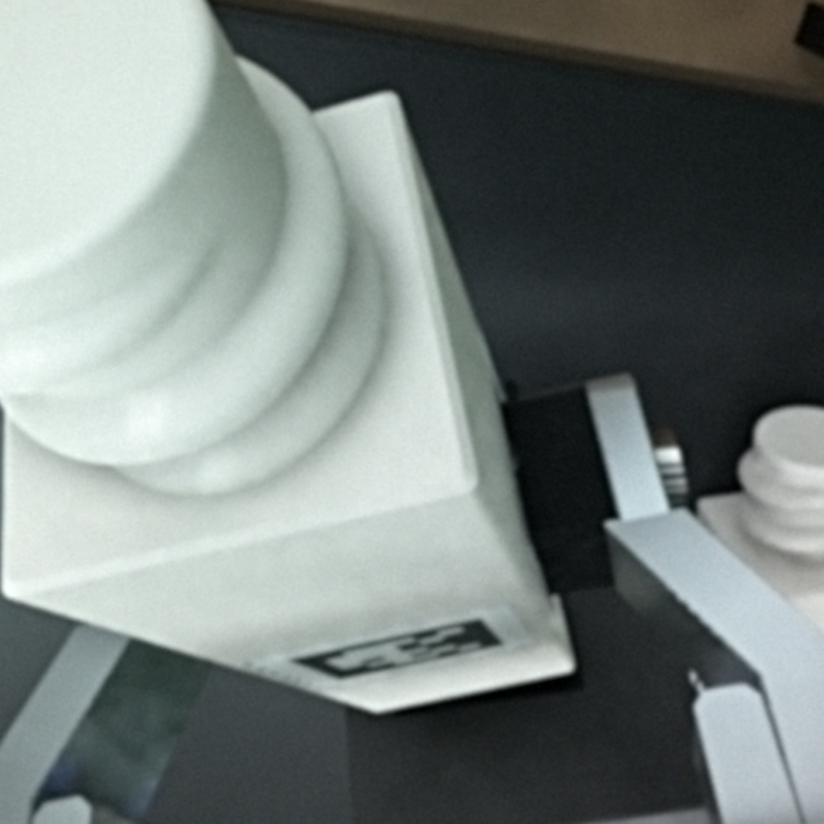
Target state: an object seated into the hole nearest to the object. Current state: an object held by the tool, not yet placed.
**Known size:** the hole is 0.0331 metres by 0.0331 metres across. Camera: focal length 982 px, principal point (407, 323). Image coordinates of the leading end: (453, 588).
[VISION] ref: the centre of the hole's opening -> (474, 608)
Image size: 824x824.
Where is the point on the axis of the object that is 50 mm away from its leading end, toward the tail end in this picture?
(380, 507)
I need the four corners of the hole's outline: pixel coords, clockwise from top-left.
(374, 536), (547, 513), (586, 689), (392, 715)
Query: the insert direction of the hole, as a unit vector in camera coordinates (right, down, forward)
[0.05, 0.62, 0.79]
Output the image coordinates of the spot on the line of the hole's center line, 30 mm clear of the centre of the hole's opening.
(474, 533)
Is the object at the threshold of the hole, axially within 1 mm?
No
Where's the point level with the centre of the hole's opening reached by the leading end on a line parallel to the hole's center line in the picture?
(455, 639)
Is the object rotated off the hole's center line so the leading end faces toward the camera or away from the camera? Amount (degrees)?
Away, 13°
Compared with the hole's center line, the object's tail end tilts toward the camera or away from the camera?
Toward
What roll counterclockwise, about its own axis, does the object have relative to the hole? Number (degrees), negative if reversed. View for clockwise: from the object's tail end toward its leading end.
+2
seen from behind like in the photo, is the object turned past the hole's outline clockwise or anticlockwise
anticlockwise
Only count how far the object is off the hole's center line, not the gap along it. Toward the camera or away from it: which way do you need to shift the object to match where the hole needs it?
Away
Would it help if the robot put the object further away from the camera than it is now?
Yes
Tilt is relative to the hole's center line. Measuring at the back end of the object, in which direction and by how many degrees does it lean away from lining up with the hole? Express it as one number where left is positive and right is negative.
+9°
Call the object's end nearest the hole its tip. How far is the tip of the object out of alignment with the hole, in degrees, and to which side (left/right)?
9 degrees, right
